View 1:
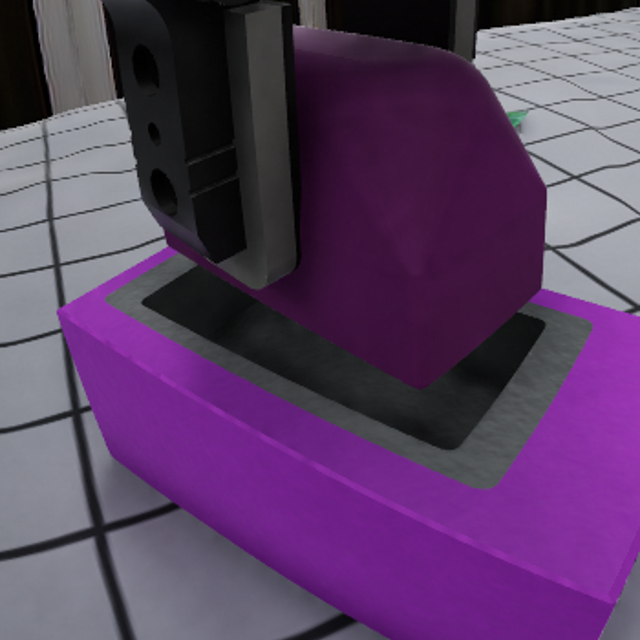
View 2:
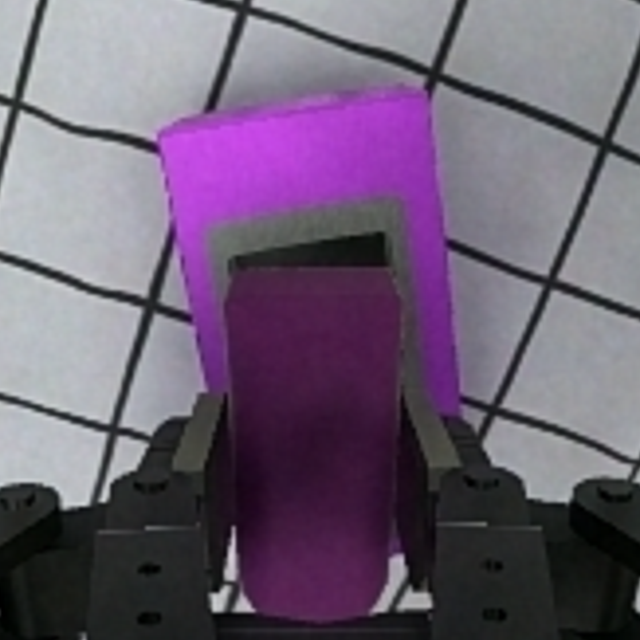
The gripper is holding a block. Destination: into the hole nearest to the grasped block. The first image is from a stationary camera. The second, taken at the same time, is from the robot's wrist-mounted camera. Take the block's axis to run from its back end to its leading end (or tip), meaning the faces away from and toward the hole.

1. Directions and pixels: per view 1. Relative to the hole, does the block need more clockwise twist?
No.
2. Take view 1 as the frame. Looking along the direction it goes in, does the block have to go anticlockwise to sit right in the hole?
Yes
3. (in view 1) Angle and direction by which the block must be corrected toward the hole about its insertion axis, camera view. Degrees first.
8° counterclockwise
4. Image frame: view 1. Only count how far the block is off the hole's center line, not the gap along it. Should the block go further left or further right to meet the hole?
left
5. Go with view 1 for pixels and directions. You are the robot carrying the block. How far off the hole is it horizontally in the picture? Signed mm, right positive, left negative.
+2 mm
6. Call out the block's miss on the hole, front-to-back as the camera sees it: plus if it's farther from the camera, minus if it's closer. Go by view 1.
+4 mm
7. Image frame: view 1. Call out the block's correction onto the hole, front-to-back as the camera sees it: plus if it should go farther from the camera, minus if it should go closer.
-4 mm
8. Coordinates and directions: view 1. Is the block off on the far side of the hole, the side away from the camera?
Yes
